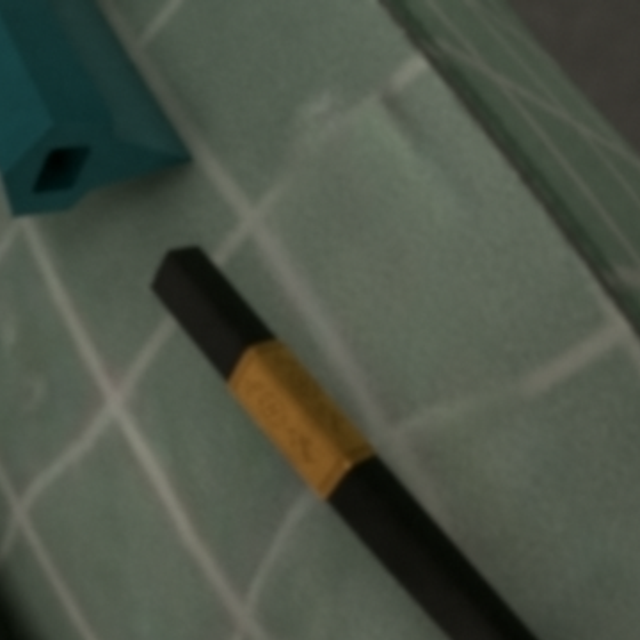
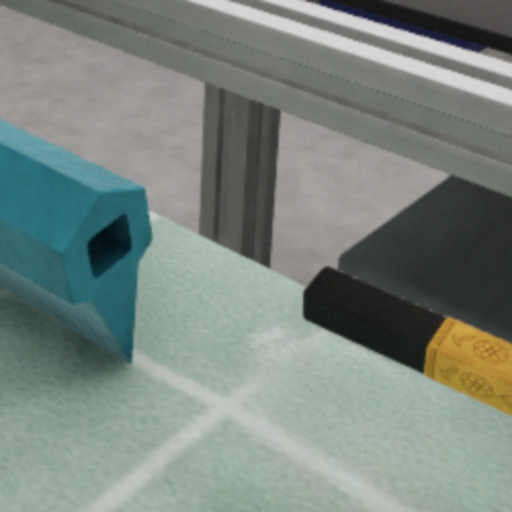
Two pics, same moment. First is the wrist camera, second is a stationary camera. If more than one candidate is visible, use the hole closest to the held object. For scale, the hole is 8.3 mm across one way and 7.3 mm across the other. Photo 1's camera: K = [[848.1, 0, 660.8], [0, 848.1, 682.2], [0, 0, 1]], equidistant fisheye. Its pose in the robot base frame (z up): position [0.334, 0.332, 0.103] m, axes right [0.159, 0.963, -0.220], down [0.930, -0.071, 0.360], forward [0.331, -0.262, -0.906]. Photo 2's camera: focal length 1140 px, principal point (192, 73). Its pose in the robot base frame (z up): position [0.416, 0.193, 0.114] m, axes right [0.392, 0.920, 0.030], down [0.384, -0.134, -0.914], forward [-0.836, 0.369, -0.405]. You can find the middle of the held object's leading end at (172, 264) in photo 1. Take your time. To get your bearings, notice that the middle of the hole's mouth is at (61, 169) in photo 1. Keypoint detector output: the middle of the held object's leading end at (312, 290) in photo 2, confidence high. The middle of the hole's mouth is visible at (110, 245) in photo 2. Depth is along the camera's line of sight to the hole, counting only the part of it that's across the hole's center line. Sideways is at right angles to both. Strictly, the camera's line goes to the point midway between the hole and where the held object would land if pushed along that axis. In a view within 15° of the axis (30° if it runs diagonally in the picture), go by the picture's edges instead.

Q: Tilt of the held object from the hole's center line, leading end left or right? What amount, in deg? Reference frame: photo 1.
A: left, 6°

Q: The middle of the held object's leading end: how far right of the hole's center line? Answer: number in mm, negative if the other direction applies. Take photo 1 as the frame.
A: 6.2

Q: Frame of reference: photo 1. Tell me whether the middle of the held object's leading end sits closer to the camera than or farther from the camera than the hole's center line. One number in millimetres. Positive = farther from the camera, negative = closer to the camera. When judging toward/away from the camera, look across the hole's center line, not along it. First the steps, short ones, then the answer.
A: Photo 1: leading end at (172, 264), hole at (61, 169)
Photo 2: leading end at (312, 290), hole at (110, 245)
Let g be the gap along the axis, d the offset away from photo 1's camera, and s the offset to the right in photo 1
s ≈ 6.2 mm
In photo 1 it looks 17.6 mm out along the axis: 0.76 g + 0.65 d - 0.02 s = 17.6
In photo 2 it looks -7.2 mm across the axis (down is positive): 1.0 d - 0.1 s = -7.2
Solving: g = 28.9 mm, d = -6.6 mm
So: -6.6

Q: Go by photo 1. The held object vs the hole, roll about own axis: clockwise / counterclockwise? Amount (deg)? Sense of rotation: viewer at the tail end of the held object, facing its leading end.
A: clockwise, 1°
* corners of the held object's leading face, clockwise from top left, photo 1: (164, 246), (199, 240), (178, 280), (144, 287)
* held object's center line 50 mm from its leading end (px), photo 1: (433, 571)
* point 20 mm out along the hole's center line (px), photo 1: (114, 265)
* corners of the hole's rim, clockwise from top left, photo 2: (86, 242), (126, 210), (132, 249), (93, 281)
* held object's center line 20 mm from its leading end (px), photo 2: (451, 352)
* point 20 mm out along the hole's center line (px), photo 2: (216, 302)
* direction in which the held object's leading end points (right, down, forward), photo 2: [-0.82, -0.29, 0.50]
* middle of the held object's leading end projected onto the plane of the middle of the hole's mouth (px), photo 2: (152, 212)
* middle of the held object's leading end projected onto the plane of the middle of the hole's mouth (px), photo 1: (87, 118)

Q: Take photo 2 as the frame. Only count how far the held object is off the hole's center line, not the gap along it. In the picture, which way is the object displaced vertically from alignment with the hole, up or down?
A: Up

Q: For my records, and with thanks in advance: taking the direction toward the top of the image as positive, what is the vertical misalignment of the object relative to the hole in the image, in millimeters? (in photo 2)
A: +7.0 mm
